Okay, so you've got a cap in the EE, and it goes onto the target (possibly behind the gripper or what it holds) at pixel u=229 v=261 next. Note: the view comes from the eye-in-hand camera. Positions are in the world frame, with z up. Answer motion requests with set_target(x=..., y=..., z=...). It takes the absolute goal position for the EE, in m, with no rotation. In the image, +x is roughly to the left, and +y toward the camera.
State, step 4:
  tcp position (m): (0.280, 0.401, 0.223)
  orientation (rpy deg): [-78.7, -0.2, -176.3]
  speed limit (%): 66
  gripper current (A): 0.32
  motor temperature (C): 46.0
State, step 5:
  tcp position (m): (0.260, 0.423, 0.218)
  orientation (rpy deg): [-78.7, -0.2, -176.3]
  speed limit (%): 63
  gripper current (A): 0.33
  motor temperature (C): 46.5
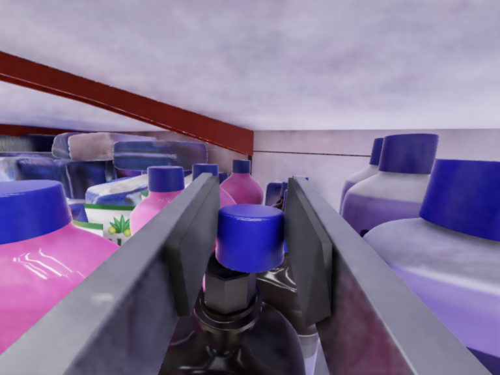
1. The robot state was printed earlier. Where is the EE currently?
(0.260, 0.423, 0.218)

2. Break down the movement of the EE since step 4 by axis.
(-0.020, 0.022, -0.005)
